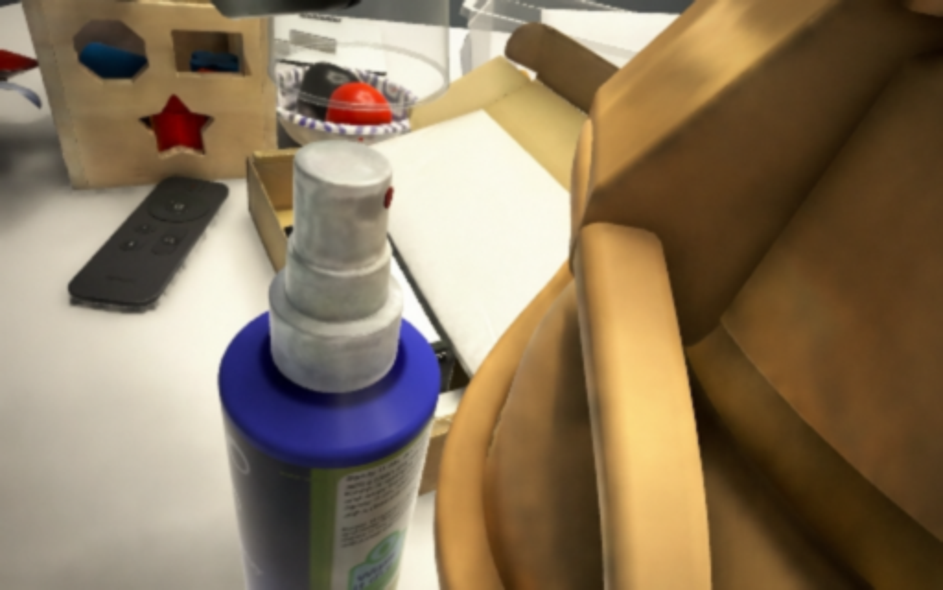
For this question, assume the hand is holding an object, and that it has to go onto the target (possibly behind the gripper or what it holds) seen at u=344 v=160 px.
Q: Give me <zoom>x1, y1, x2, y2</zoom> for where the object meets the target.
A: <zoom>190, 0, 560, 370</zoom>
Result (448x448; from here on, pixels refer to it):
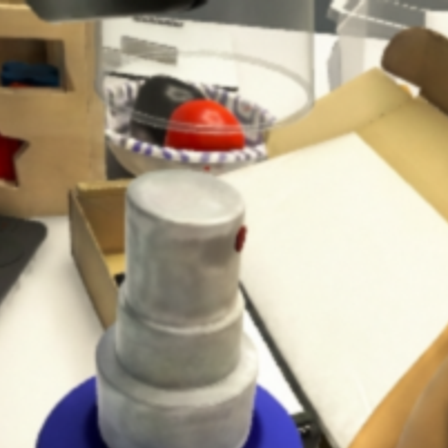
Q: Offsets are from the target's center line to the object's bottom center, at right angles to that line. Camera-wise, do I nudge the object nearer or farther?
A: farther
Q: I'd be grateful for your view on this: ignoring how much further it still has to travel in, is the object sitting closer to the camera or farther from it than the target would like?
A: closer
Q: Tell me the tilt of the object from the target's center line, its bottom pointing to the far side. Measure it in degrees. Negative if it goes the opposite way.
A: 1.3
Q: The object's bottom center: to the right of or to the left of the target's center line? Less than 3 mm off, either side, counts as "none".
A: none
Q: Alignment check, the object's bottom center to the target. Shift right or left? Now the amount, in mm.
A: left, 2 mm
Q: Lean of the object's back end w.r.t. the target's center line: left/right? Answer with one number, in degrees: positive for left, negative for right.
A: 4.2
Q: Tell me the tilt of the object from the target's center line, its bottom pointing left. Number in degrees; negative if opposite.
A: -4.2
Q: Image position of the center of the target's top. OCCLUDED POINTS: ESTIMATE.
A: (186, 193)
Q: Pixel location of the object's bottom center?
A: (207, 91)
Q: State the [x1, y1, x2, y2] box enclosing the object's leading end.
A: [94, 55, 314, 135]
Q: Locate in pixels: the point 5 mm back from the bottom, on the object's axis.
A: (207, 50)
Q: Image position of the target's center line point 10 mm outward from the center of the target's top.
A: (190, 128)
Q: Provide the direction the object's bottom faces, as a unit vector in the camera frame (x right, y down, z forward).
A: [-0.12, 0.76, 0.64]
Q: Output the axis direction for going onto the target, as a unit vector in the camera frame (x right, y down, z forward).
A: [-0.19, 0.77, 0.61]
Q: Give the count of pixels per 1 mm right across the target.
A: 6.9
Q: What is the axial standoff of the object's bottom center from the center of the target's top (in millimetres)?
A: 17 mm
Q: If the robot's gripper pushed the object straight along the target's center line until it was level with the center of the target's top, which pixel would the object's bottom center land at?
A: (200, 211)
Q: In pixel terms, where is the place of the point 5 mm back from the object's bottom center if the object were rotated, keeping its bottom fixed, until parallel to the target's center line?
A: (210, 50)
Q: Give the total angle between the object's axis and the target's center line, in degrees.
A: 4.4°
